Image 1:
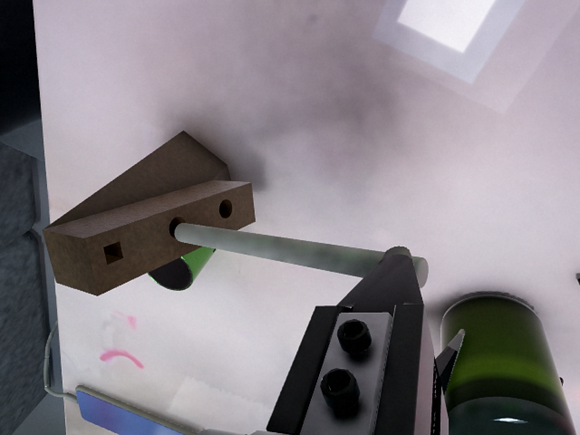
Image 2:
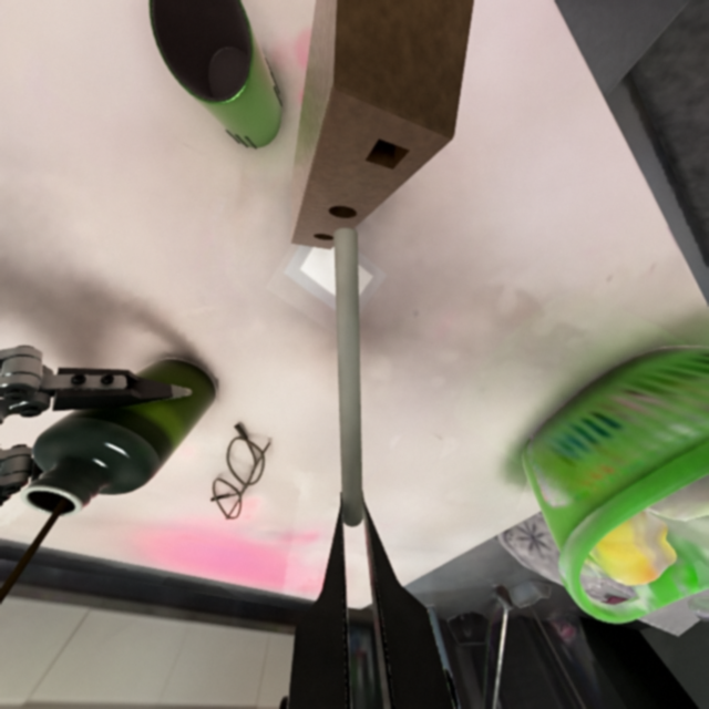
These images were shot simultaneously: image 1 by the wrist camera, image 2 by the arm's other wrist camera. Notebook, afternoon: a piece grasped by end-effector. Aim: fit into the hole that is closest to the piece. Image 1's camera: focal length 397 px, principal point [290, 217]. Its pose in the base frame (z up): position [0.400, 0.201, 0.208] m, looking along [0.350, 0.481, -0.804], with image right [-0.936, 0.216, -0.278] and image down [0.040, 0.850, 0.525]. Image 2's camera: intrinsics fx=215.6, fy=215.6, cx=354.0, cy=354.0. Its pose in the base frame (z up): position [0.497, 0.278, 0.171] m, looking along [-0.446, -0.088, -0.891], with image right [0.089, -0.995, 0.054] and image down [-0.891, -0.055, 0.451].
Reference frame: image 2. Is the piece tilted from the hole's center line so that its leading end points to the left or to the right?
left
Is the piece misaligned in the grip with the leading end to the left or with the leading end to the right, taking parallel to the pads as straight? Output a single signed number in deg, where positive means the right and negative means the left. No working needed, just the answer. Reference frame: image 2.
1.4
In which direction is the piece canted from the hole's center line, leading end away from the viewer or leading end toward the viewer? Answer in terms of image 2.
away
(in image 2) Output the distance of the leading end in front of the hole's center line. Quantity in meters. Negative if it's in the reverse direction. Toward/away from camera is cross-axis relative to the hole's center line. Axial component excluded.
0.0043
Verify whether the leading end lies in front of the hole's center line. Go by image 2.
yes
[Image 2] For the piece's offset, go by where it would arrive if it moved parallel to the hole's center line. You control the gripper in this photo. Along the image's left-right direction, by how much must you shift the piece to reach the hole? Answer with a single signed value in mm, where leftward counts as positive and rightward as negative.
+1.3 mm
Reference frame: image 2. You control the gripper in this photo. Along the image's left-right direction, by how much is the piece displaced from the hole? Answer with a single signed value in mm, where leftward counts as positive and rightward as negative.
-1.3 mm
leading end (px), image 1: [182, 232]
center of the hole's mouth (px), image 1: [177, 227]
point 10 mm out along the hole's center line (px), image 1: [194, 230]
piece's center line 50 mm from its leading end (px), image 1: [267, 246]
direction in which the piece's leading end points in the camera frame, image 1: [-0.76, -0.07, 0.65]
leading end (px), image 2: [345, 232]
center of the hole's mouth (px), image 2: [342, 212]
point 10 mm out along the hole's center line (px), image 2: [341, 244]
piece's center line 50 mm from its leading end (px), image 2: [349, 380]
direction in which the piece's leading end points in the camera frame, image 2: [-0.02, -0.99, -0.11]
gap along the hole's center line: 0.0074 m
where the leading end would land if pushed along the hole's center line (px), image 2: [347, 207]
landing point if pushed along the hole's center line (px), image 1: [170, 230]
